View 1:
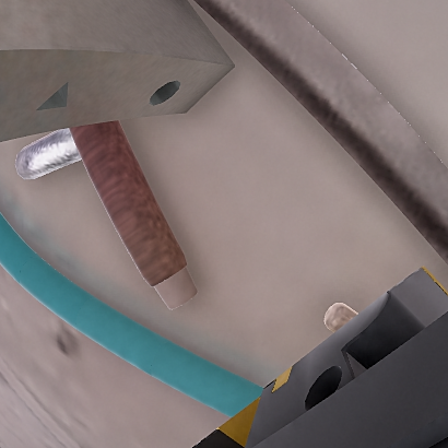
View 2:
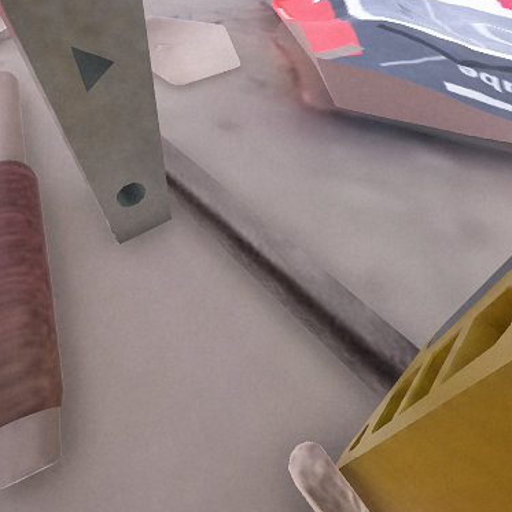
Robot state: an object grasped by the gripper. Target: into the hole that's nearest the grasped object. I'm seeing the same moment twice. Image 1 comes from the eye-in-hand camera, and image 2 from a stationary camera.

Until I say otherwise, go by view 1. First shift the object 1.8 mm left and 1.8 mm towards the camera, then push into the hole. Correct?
No. Swing the object's back end 17° left and 16° towards the camera, pivoting on its leading end. Then make that move, and slide it straight in.

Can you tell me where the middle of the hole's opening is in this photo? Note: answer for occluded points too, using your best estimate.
(164, 93)

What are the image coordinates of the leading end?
(331, 313)

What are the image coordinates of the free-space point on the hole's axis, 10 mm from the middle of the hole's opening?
(184, 121)

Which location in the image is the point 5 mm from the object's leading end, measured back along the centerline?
(345, 321)

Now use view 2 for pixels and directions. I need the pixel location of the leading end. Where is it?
(303, 457)

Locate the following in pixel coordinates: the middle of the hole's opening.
(131, 195)

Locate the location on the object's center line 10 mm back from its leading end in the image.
(337, 504)

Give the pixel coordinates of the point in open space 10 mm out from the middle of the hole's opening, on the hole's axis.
(146, 217)

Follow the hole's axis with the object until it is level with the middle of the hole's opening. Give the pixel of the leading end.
(135, 199)

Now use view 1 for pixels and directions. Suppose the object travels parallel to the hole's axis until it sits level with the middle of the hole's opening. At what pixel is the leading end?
(172, 91)
